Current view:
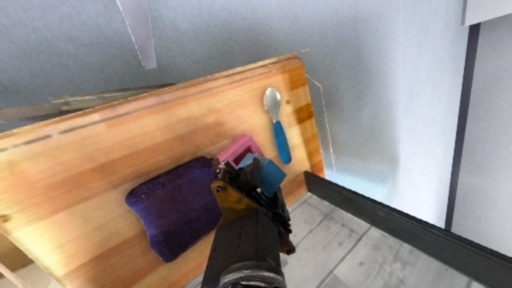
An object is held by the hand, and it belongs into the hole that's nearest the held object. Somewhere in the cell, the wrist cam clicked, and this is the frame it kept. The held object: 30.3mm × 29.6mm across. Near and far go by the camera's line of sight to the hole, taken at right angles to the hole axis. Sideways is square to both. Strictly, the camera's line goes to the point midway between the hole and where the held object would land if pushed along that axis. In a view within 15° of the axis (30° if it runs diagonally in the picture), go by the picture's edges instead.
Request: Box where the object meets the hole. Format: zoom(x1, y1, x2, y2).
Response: zoom(210, 120, 310, 220)
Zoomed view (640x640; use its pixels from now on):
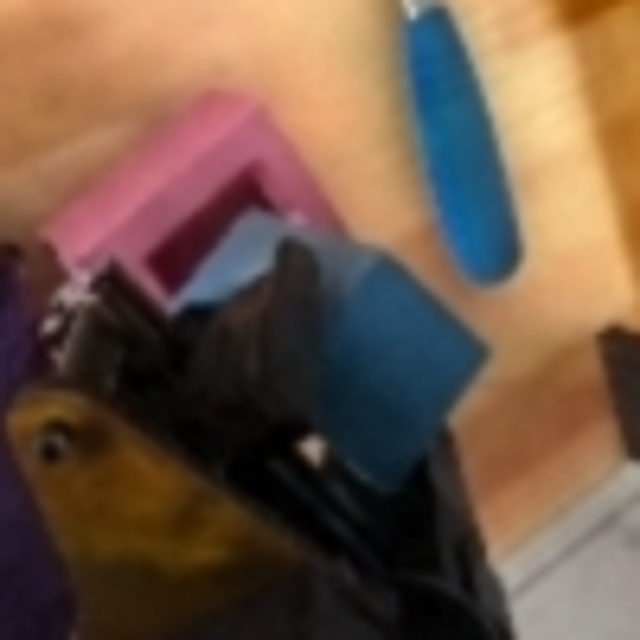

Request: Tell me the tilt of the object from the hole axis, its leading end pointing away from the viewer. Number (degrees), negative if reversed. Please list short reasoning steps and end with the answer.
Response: If it were straight, the object would be seen about 32° from end-on
It's seen about 25° from end-on
Its tail end leans 32 - 25 = 7° toward the viewer, so its leading end points away from the viewer
Answer: +7

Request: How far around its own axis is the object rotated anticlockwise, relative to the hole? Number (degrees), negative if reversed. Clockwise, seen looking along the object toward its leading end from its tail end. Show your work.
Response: Across its leading end, its midline runs from (209, 357) to (296, 246)
Matched to the hole, that would run from (201, 349) to (304, 254)
So it's rolled about 10° anticlockwise
Answer: +10

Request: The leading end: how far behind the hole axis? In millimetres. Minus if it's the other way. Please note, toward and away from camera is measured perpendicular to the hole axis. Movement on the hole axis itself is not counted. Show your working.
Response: Leading end at (253, 301), hole at (241, 262)
Gap along the axis ≈ 4.7 mm
Pushed straight in, it lands at (243, 295)
Its miss has a component of 18.4 px away from the viewer
Scale that way ≈ 3.93 px/mm
Offset = 18.4 / 3.93 = 4.7 mm
Answer: +4.7

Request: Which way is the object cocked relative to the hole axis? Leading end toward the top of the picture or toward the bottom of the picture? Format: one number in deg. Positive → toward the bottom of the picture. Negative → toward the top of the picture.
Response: +1

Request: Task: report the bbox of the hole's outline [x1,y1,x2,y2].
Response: [140, 155, 333, 367]

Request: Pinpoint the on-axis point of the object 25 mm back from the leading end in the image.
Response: (301, 326)

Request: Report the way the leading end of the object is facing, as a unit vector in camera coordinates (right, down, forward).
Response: [-0.40, -0.07, 0.91]

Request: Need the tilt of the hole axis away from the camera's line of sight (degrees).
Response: 30

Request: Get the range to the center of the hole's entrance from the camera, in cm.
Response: 22.6 cm

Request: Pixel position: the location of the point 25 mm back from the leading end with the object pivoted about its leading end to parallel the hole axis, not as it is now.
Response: (311, 336)
